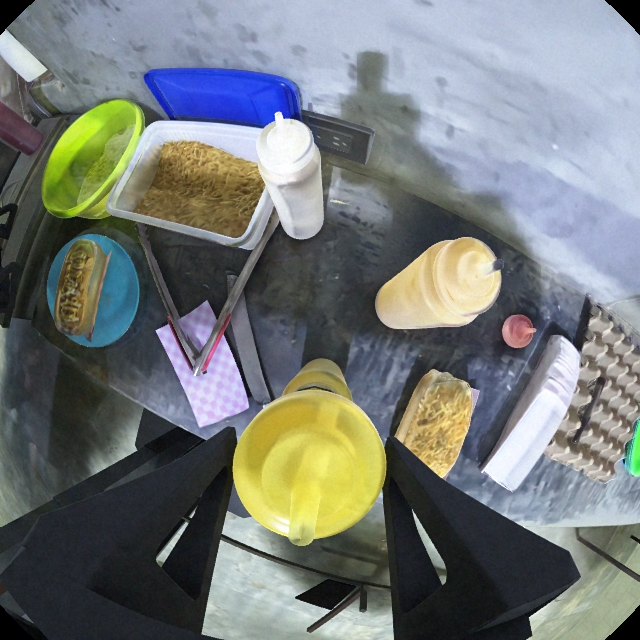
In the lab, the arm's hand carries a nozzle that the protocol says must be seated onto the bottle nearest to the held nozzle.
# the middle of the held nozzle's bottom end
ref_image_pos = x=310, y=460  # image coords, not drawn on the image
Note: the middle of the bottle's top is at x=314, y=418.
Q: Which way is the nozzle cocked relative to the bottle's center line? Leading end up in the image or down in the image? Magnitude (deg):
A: 4 degrees down
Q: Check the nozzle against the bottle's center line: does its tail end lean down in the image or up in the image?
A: Up
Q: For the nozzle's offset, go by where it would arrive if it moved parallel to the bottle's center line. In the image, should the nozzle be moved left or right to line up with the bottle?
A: Left
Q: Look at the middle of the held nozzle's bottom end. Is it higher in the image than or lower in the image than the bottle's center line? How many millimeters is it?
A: 14.4 mm higher
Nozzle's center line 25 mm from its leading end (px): x=307, y=486
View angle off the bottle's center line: 16 degrees
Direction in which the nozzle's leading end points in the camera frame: [0.00, 0.13, 0.99]
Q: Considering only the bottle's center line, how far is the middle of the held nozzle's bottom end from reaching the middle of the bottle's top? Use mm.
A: Hard to tell at this size: probably 92 to 116 mm. A closer look would help.
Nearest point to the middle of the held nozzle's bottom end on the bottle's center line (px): x=301, y=491
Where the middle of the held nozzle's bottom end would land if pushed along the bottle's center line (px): x=319, y=400
